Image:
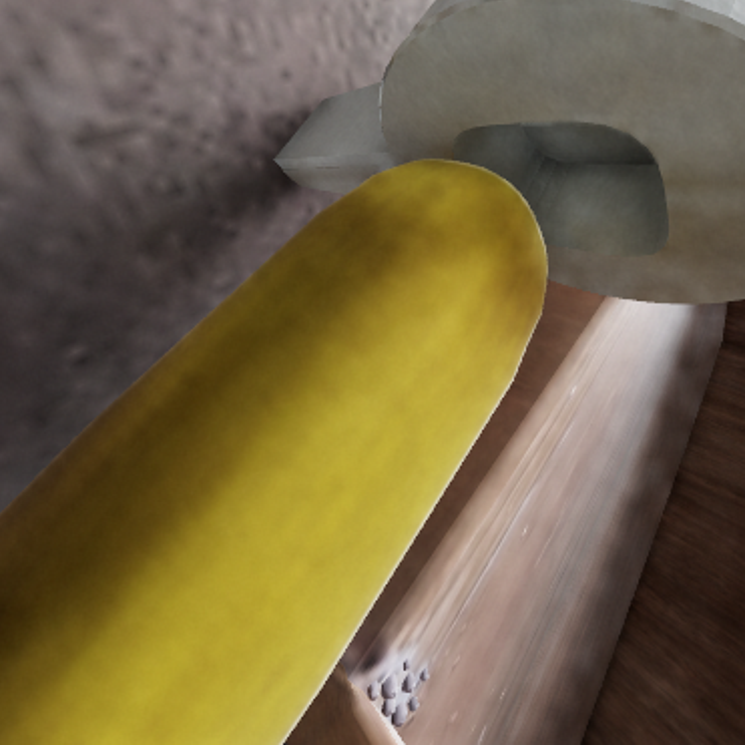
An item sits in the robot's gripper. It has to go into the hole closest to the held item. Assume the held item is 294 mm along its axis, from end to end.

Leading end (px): [479, 211]
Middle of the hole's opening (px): [551, 195]
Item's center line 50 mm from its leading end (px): [238, 498]
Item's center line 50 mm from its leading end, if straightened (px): [294, 545]

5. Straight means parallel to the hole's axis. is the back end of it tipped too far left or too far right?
left

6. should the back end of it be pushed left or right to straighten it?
right

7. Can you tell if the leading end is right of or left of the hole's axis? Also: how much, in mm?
Left, 8.9 mm

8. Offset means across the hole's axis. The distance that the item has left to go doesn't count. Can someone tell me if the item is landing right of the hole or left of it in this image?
It's landing left of it.

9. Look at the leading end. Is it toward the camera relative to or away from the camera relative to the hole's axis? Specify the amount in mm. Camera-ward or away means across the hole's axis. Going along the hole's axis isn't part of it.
Toward, 1.7 mm

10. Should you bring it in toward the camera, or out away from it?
Out away from it

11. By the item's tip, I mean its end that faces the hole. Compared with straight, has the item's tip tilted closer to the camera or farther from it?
Farther from the camera.
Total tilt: 10 degrees
